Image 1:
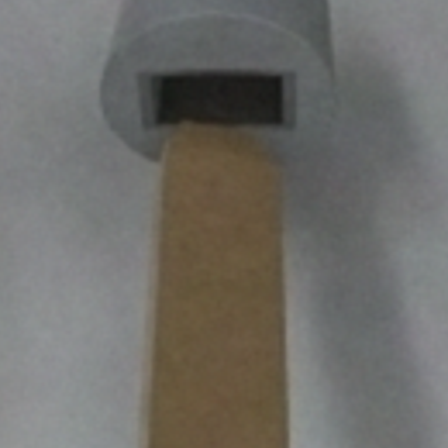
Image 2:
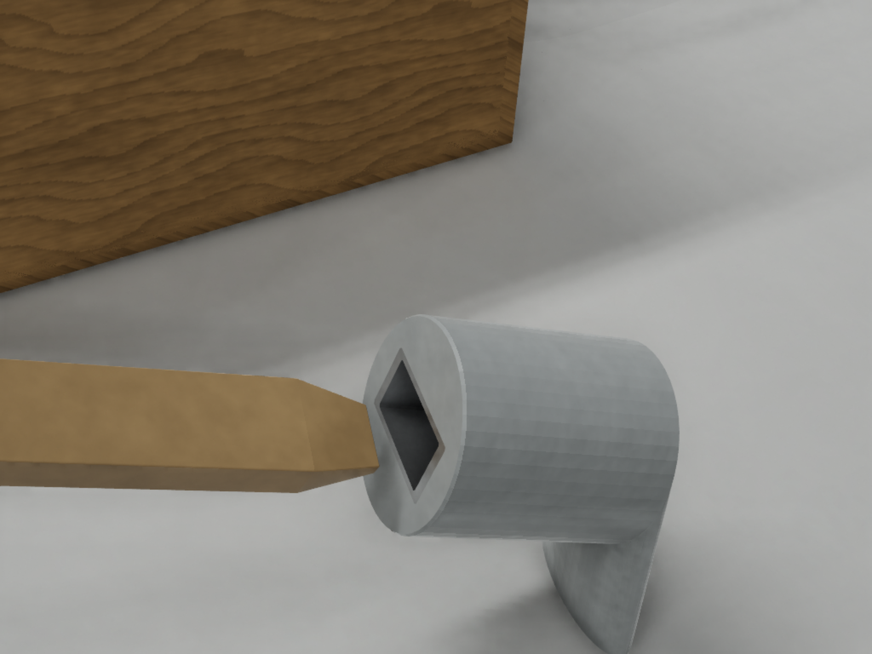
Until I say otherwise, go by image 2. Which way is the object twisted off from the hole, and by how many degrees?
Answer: Clockwise, 16°
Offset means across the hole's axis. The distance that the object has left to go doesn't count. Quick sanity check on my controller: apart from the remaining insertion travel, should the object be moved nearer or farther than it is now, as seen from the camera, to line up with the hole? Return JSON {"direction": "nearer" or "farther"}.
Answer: {"direction": "nearer"}
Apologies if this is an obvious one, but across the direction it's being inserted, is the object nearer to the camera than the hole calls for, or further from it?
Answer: further
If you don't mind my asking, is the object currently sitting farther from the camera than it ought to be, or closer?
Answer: farther
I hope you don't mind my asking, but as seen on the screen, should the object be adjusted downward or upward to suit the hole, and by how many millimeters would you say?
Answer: Upward, 2.9 mm
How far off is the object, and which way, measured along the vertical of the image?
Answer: 2.9 mm toward the bottom
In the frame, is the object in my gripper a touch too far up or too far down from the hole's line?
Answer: down
